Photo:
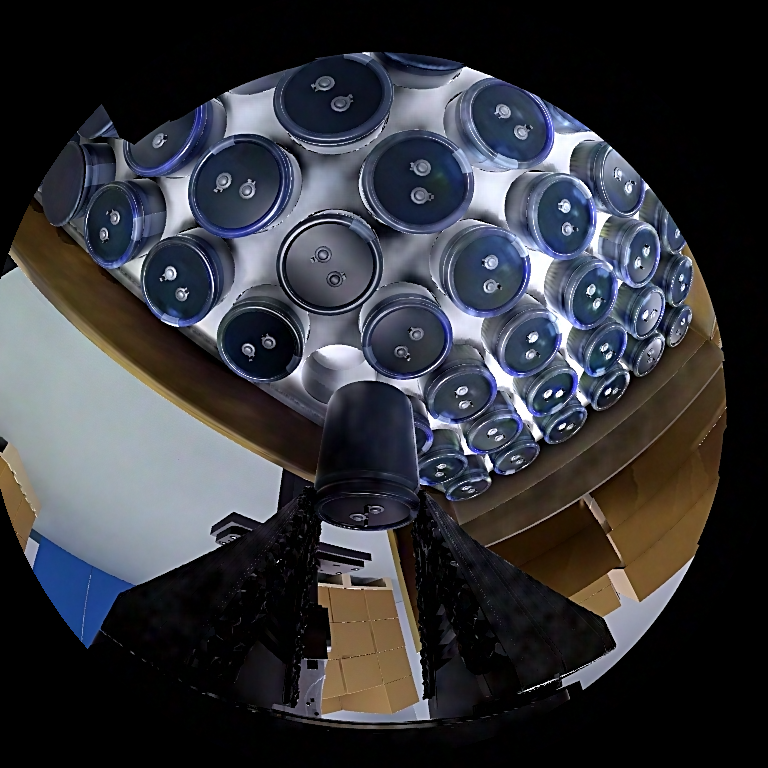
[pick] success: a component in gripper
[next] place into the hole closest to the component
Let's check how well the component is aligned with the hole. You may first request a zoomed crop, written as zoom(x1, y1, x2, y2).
zoom(220, 270, 520, 570)
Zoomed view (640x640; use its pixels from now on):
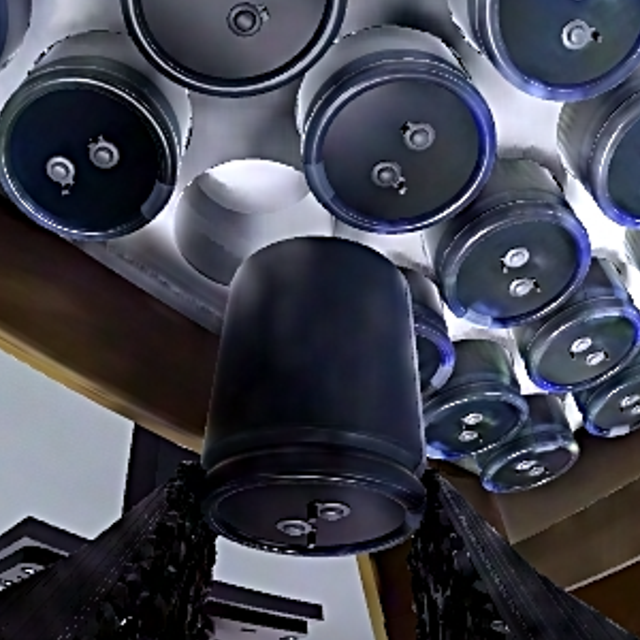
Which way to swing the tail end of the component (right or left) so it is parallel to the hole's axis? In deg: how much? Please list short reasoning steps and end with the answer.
Leading end at (319, 299)
50 mm back along its center line: (312, 524)
If it were straight, that would be at (342, 517)
The difference has a component of 29.5 px left
At about 6.28 px/mm, that's 29.5 / 6.28 = 4.7 mm
Its tail end leans asin(4.7 / 50) = 5° that way, so its leading end points right
Final answer: Right, 5°
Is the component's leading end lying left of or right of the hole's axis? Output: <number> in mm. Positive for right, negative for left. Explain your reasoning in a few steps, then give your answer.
Leading end at (319, 299), hole at (253, 230)
Gap along the axis ≈ 24.8 mm
Pushed straight in, it lands at (313, 228)
Its miss has a component of 60.2 px right
Scale that way ≈ 4.09 px/mm
Offset = 60.2 / 4.09 = 14.7 mm
Final answer: 14.7
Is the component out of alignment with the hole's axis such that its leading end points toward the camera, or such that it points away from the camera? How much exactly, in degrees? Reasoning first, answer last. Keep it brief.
If it were straight, the component would be seen about 44° from end-on
It's seen about 47° from end-on
Its tail end leans 47 - 44 = 3° away from the camera, so its leading end points toward the camera
Final answer: Toward, 3°
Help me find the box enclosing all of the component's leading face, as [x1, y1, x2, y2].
[230, 231, 409, 354]
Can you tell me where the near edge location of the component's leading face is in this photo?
(321, 231)
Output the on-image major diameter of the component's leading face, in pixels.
180 px
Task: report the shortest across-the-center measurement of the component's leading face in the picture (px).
122 px
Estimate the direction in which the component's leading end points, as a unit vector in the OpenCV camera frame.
[-0.01, -0.67, 0.75]
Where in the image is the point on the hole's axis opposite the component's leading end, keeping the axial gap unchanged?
(250, 301)
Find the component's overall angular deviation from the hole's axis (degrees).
6°
